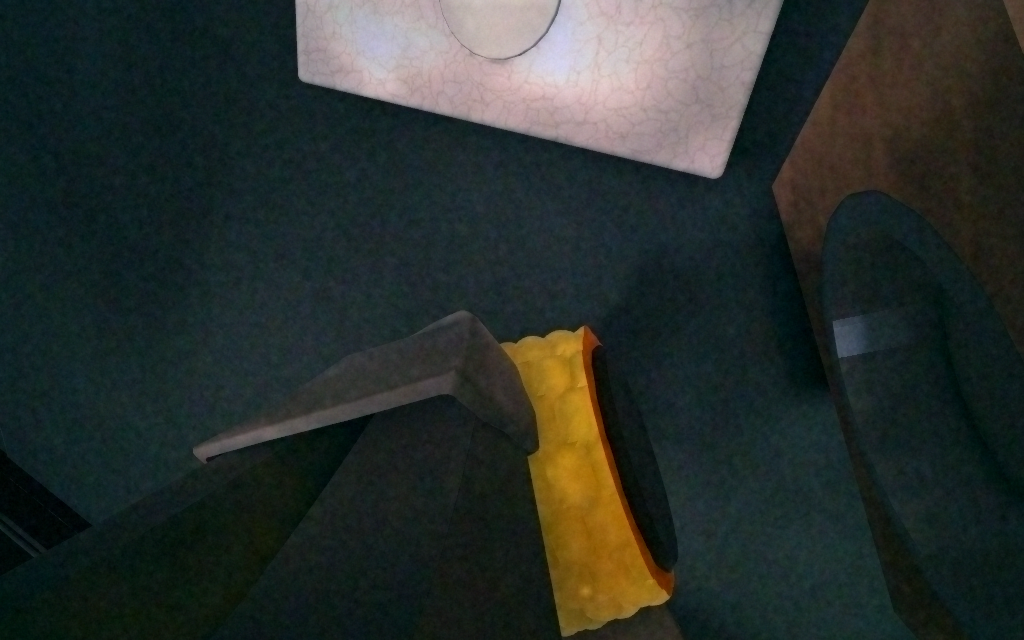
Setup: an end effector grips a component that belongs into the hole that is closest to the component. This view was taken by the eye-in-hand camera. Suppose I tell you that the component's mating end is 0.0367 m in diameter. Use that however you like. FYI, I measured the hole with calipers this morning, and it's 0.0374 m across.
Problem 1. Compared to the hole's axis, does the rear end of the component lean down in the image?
Yes
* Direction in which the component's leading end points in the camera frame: [0.91, -0.33, -0.26]
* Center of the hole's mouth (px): [904, 408]
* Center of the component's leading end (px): [642, 448]
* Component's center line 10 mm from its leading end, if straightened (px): [566, 461]
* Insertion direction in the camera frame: [0.93, -0.23, -0.28]
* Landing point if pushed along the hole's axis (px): [884, 409]
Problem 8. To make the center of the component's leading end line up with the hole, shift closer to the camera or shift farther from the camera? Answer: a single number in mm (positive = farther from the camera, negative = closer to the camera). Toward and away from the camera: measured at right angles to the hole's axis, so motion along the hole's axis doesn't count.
-6
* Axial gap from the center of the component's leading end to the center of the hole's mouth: 27 mm
